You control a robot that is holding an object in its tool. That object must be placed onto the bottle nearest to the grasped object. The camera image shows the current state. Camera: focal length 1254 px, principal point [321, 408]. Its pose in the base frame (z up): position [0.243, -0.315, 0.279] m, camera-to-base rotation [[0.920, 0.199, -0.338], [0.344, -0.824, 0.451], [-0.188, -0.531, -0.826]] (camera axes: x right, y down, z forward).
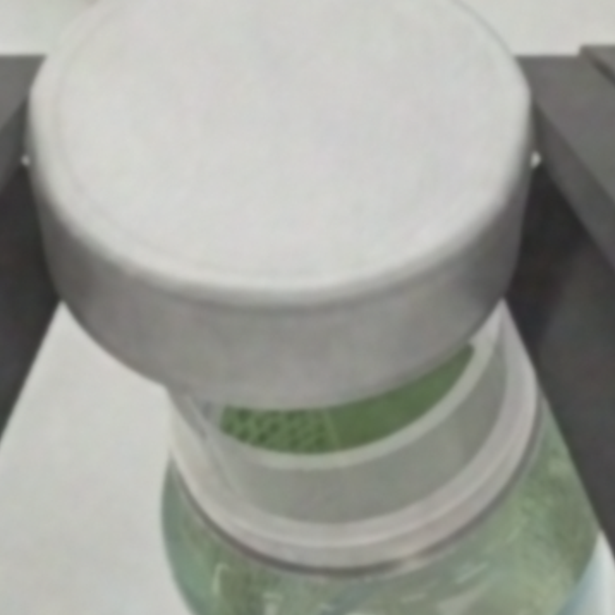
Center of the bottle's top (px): [324, 318]
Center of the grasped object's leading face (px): [282, 214]
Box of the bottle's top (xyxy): [157, 186, 500, 469]
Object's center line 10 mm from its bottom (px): [281, 128]
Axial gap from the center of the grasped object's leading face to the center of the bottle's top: 19.1 mm
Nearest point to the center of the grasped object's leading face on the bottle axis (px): [283, 188]
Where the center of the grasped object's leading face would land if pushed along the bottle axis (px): [324, 342]
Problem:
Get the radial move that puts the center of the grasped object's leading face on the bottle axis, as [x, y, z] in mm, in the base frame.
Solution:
[-1.0, 2.8, 0.0]
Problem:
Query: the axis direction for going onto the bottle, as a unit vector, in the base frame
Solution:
[0.00, 0.00, -1.00]
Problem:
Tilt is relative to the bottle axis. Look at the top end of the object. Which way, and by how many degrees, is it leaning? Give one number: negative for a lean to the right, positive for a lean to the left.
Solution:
-11.6°
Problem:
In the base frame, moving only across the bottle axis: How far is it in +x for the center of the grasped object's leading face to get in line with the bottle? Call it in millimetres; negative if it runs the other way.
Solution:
-1.0
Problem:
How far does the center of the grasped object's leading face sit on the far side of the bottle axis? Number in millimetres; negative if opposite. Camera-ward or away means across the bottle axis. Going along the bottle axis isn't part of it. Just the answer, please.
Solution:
-2.9
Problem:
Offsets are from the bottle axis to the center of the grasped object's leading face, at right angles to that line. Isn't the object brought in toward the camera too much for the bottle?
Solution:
Yes
